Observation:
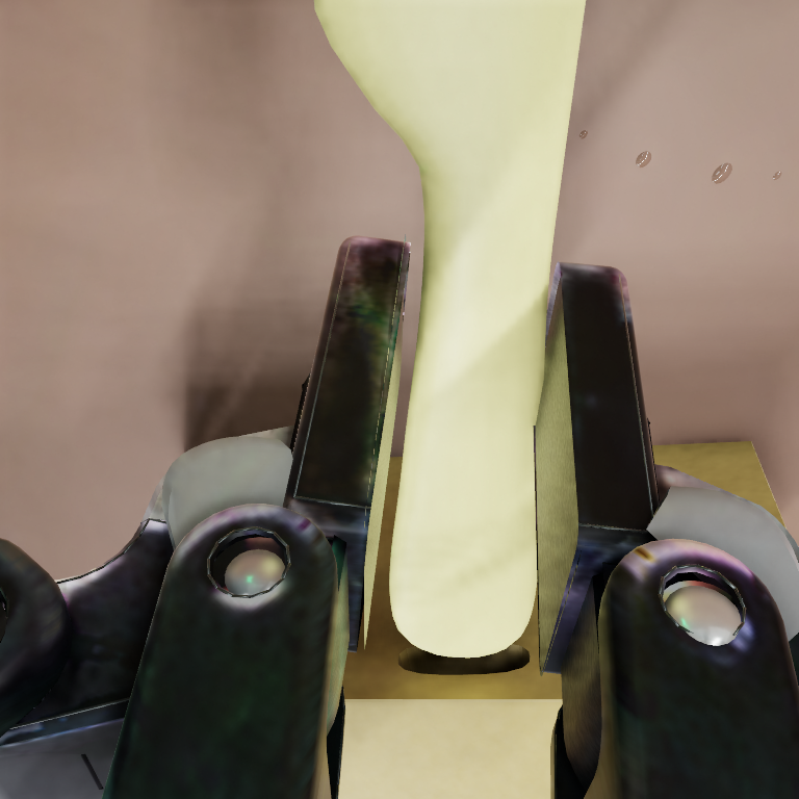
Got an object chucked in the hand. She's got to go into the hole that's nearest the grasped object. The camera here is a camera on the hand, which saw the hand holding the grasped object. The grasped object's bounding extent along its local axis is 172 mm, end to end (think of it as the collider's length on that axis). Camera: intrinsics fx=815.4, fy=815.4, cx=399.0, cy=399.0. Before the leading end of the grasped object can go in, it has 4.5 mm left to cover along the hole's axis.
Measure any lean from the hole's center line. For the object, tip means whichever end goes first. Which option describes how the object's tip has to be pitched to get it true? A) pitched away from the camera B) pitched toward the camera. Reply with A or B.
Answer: B
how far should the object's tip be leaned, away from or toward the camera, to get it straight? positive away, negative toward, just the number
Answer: -9°
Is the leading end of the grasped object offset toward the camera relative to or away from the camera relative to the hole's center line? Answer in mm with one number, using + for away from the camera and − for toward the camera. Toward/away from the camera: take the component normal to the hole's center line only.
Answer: -1.7
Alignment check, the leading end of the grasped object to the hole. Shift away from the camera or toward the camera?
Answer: away
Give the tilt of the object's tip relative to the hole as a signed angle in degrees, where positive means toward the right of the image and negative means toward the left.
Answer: -7°
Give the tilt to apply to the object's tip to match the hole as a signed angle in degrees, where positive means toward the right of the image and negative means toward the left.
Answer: +7°
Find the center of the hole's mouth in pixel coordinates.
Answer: [463, 657]
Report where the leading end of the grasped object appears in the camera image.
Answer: [457, 651]
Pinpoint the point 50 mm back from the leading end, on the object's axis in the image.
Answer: [474, 461]
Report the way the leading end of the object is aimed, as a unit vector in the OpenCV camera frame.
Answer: [0.00, 0.72, 0.70]
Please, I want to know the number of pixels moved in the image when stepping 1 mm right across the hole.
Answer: 5.6
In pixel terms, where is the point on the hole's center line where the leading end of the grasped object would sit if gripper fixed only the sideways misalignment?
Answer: [461, 642]
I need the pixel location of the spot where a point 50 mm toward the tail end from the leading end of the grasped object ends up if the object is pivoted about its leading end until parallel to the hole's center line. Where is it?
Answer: [423, 427]
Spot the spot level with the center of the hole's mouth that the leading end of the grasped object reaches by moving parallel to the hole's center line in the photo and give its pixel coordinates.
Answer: [459, 666]
